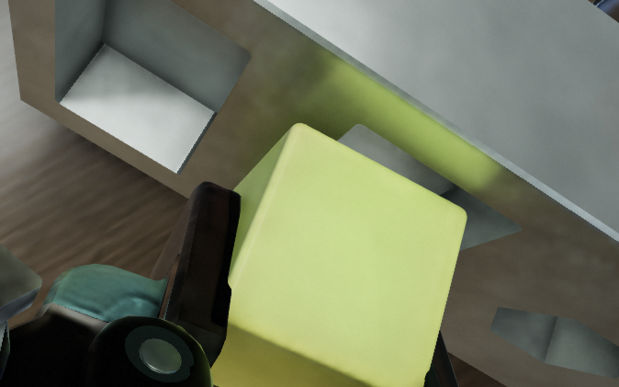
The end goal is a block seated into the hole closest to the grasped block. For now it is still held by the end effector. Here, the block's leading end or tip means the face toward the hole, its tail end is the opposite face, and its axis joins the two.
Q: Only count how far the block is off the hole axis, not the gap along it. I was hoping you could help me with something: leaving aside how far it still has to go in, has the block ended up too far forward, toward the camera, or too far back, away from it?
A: forward
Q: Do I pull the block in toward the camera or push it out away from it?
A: Push it out away from the camera, 3 mm.
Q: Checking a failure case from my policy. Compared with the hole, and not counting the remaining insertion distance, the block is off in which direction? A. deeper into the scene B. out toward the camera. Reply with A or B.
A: B
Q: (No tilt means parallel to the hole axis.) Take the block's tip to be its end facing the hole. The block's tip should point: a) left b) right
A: b
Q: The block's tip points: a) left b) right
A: a
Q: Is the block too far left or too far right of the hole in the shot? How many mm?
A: Left, 9 mm
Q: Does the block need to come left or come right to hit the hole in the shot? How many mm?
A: Right, 9 mm
